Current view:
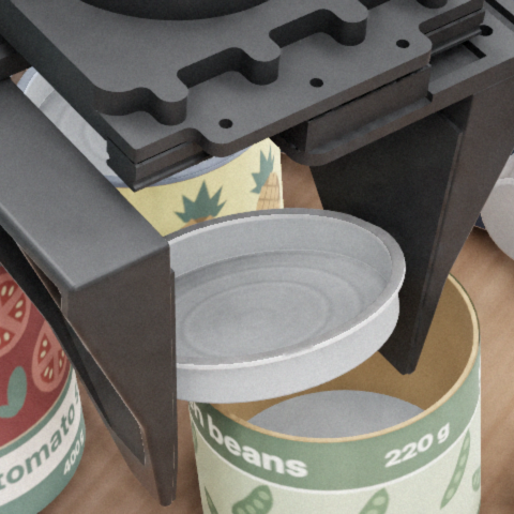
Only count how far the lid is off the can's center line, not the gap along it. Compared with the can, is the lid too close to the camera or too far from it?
Too close

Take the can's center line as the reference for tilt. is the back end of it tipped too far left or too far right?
left

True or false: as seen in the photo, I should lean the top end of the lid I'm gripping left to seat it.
False

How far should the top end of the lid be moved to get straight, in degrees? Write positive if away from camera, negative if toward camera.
-14.1°

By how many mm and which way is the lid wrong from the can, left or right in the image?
14.9 mm left

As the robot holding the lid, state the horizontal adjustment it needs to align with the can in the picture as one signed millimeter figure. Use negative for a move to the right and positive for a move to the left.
-14.9 mm
